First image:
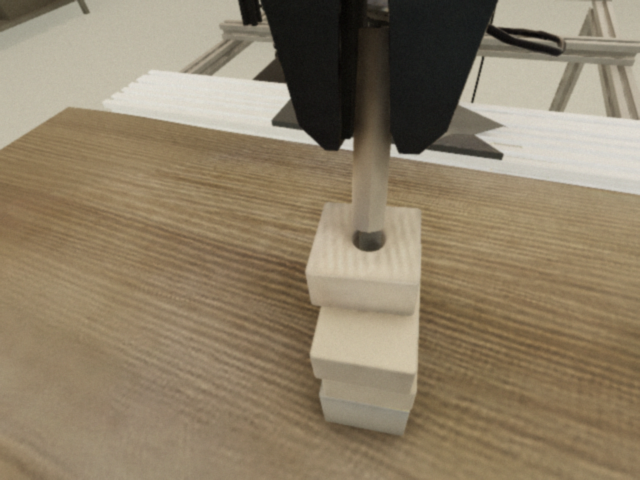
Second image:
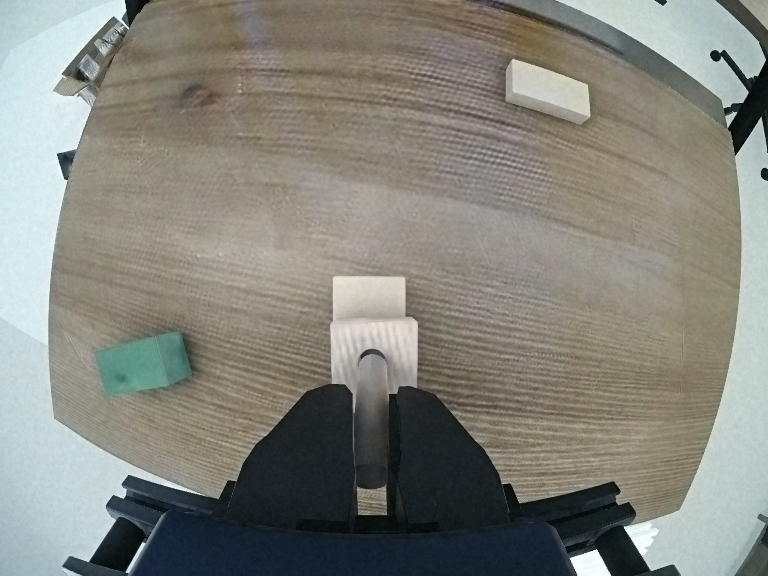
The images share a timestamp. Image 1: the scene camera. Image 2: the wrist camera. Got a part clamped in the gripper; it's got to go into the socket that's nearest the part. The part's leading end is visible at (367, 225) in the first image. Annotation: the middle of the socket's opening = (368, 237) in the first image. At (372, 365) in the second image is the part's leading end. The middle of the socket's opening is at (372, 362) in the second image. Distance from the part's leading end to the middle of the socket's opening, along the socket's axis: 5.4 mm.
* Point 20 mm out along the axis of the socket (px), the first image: (369, 183)
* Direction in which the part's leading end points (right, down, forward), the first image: [0.02, 0.87, 0.50]
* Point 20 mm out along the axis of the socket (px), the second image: (370, 377)
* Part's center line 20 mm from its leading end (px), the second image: (371, 402)
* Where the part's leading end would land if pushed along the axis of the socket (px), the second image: (373, 362)
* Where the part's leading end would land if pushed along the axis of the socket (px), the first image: (367, 238)
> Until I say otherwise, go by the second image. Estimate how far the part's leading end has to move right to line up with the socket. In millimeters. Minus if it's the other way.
-0.3
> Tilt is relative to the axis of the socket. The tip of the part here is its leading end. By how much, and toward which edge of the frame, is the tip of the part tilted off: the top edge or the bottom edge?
18.2° toward the top edge
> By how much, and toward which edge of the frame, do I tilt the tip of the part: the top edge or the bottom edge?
18.2° toward the bottom edge
